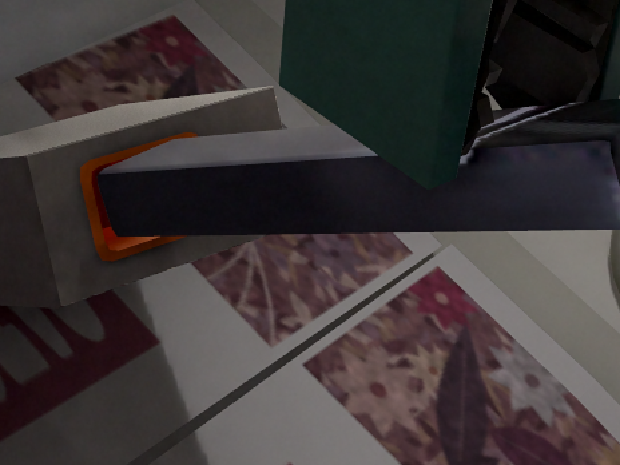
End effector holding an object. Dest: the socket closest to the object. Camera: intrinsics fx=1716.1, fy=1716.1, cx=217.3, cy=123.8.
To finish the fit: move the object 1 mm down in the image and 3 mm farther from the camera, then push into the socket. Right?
Not yet. Turn the object 5° clockwise, as seen from its back end. Then make that move, and guide it straight in.
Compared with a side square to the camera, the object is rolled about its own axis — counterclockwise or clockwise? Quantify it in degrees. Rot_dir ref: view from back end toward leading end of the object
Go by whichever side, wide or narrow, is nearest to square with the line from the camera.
counterclockwise, 17°
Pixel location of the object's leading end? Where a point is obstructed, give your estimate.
(145, 187)
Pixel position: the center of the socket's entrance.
(150, 195)
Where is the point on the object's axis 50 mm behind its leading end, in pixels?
(386, 174)
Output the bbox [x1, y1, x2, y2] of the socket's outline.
[88, 139, 208, 254]
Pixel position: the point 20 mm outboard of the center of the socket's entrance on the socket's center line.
(233, 191)
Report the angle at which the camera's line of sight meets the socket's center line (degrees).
34°
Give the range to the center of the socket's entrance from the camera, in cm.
24.7 cm
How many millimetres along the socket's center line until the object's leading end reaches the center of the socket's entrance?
3 mm
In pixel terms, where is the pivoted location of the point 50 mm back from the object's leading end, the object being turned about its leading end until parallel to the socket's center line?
(382, 175)
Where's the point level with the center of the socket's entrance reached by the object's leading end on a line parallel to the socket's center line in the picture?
(133, 188)
